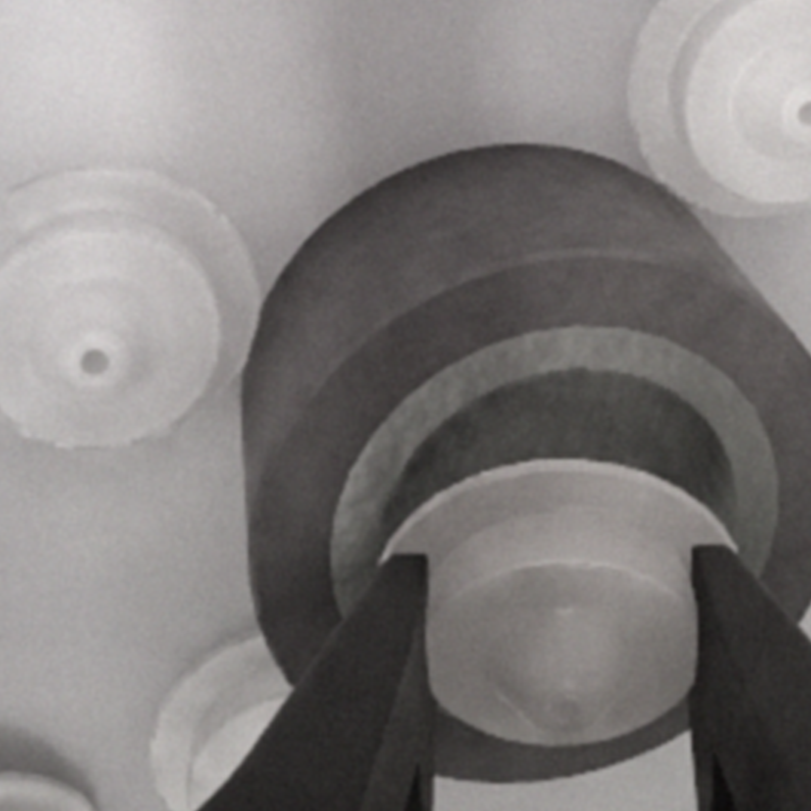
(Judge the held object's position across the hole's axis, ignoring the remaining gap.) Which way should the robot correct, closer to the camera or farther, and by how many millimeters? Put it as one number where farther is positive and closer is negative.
+2.2 mm

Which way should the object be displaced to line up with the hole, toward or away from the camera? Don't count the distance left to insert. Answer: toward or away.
away

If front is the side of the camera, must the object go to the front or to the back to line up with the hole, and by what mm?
To the back, 2.2 mm.

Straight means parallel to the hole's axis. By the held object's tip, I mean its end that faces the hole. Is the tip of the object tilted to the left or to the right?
The tip is tilted to the right.

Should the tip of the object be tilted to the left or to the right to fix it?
The tip should be tilted to the left.

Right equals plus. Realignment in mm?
1.5 mm

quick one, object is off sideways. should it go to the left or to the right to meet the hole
to the right

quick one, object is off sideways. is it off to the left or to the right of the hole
to the left

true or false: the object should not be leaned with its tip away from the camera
false

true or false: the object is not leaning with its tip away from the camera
true
